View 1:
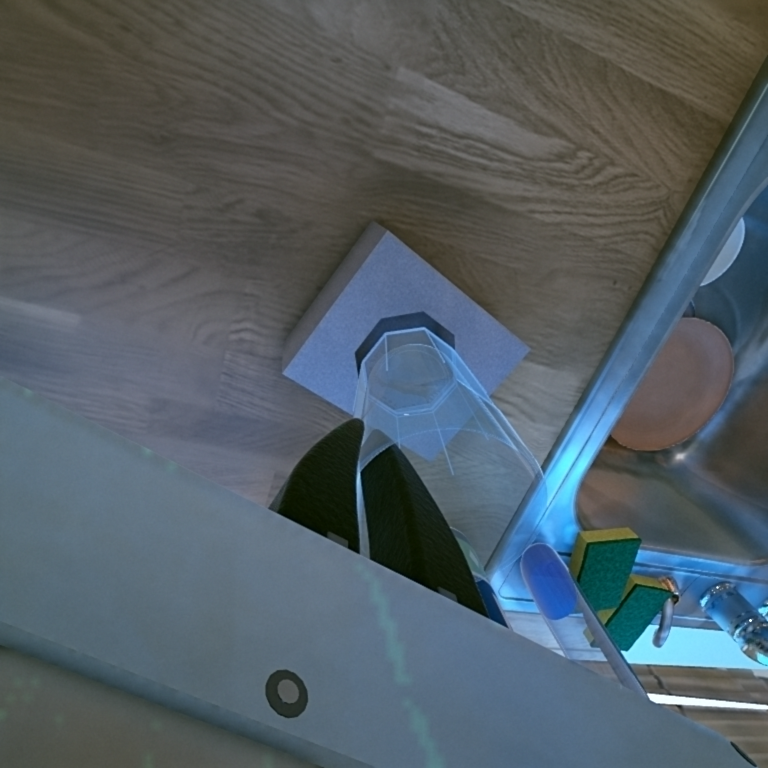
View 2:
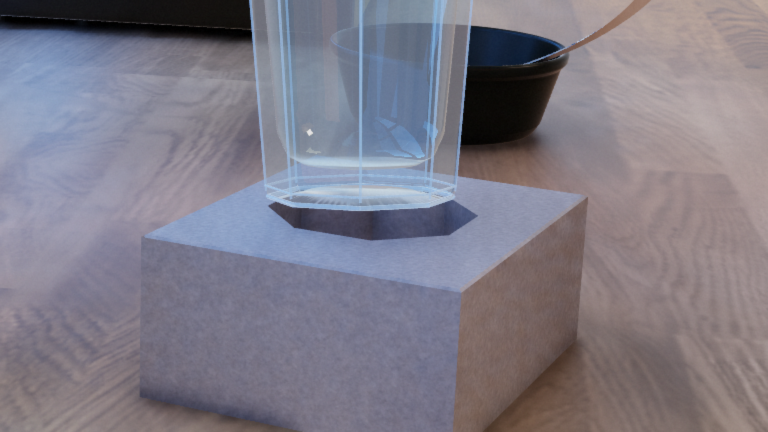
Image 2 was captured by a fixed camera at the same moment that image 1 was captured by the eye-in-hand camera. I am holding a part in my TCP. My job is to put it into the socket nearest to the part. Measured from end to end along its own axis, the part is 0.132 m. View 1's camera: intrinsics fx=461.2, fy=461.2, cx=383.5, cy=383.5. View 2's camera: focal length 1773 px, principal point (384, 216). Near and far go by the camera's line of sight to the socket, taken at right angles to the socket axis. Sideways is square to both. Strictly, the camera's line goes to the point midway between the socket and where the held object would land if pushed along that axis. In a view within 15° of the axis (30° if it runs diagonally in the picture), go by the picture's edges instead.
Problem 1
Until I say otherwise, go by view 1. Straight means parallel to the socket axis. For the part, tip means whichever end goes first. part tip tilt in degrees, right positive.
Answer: 7
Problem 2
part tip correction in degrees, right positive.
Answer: -7
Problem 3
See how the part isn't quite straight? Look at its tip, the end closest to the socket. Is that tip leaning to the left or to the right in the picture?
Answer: Right
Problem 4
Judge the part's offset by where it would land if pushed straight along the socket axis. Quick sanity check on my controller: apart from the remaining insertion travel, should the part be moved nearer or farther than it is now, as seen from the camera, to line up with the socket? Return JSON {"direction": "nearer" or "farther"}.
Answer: {"direction": "nearer"}
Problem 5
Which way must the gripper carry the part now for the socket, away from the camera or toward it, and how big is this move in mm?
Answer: Toward the camera, 4.4 mm.
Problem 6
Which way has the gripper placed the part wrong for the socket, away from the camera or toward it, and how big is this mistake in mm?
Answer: Away from the camera, 4.4 mm.
